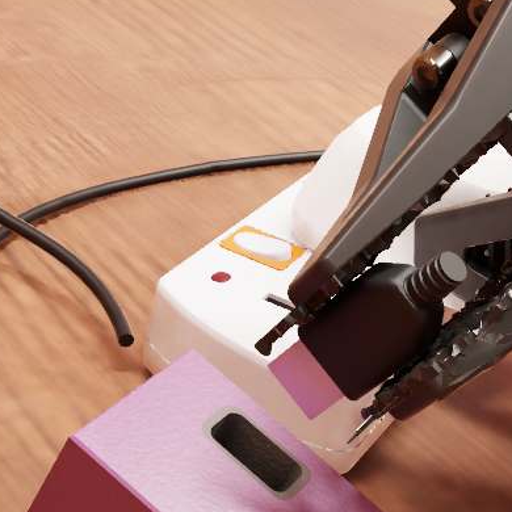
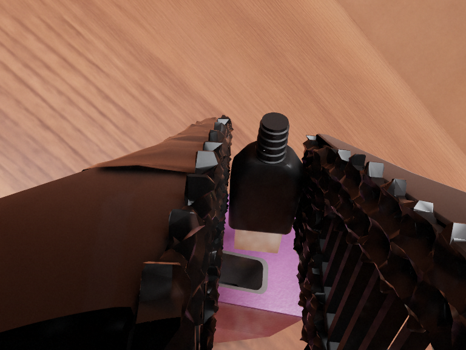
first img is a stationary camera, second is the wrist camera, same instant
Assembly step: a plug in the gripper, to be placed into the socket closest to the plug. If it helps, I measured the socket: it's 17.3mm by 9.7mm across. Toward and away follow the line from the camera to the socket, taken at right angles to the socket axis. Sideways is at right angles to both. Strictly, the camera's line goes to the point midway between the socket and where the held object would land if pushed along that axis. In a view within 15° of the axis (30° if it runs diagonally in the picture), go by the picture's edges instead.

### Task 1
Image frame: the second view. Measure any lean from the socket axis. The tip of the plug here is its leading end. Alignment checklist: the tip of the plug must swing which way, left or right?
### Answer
left
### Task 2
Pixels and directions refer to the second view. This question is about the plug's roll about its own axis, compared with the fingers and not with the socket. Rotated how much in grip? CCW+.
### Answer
-2°
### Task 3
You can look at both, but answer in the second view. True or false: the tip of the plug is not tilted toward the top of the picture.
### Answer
True
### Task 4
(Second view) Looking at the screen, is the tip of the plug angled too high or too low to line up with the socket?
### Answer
Too low
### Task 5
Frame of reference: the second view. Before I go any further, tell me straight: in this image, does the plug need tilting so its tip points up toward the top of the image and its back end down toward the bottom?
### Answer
Yes
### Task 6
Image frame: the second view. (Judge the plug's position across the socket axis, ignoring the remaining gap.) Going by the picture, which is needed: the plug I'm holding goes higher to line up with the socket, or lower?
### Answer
lower
